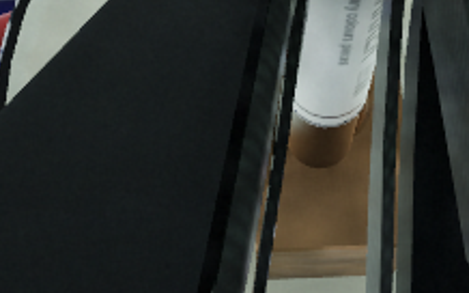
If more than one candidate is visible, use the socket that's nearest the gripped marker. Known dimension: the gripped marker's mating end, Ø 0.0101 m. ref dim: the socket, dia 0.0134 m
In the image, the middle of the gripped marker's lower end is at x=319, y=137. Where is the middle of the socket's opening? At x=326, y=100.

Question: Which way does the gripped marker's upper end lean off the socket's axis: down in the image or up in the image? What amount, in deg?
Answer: 0°
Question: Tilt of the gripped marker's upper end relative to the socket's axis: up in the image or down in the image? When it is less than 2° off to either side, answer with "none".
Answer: none
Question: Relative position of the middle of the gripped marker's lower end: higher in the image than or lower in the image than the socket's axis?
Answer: Lower
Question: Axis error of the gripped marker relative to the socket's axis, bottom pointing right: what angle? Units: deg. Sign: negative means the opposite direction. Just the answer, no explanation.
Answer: 0
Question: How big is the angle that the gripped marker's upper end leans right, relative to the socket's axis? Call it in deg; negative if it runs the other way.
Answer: 0
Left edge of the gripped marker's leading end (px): x=286, y=137
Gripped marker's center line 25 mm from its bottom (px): x=326, y=93
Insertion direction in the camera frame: [-0.04, 0.24, 0.97]
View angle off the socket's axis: 16°
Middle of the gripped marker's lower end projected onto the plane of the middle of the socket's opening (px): x=318, y=141
